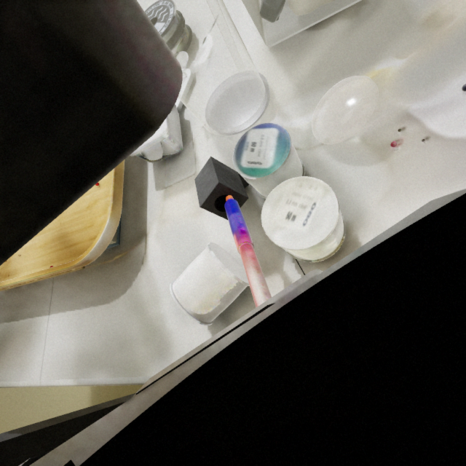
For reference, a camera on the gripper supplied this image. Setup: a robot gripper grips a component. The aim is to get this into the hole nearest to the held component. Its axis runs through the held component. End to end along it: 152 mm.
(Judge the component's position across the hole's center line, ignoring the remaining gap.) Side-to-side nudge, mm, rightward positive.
-5 mm
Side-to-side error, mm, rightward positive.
5 mm
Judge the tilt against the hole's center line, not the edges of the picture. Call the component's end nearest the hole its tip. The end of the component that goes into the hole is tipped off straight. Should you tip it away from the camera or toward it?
toward
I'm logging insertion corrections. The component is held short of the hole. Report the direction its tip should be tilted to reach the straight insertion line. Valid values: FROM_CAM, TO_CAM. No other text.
TO_CAM
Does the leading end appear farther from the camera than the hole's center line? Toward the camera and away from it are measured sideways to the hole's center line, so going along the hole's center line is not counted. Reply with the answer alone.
no
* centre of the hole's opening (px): (224, 203)
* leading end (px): (229, 197)
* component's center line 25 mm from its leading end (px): (234, 214)
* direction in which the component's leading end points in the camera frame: [-0.16, -0.55, 0.82]
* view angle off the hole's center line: 37°
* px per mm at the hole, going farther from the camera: 1.0
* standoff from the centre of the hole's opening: 0.003 m
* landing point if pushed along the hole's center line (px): (228, 195)
